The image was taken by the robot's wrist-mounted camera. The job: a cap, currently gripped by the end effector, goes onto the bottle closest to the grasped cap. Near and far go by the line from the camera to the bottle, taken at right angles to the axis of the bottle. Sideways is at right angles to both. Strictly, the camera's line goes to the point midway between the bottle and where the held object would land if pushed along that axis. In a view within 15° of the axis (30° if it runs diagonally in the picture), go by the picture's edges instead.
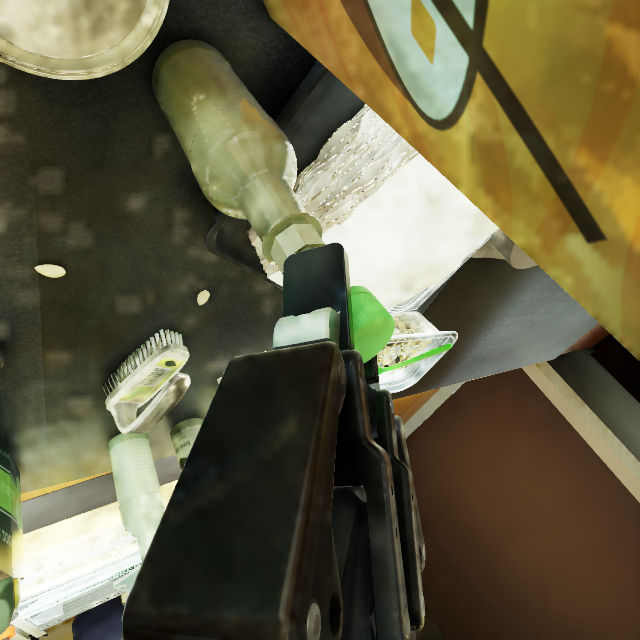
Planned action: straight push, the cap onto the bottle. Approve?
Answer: No. Tilt the cap's tail end 5° left, pivoting on its leading end. Shift the cap 1 mm to the near side. Then guide it straight on.
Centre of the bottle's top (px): [307, 264]
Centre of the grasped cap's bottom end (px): [340, 313]
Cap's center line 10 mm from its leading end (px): [355, 333]
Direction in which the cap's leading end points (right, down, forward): [-0.50, -0.69, 0.53]
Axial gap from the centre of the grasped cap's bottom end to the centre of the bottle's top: 26 mm
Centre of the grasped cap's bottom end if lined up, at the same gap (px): [338, 313]
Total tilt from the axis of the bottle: 5°
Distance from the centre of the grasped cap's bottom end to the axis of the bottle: 1 mm
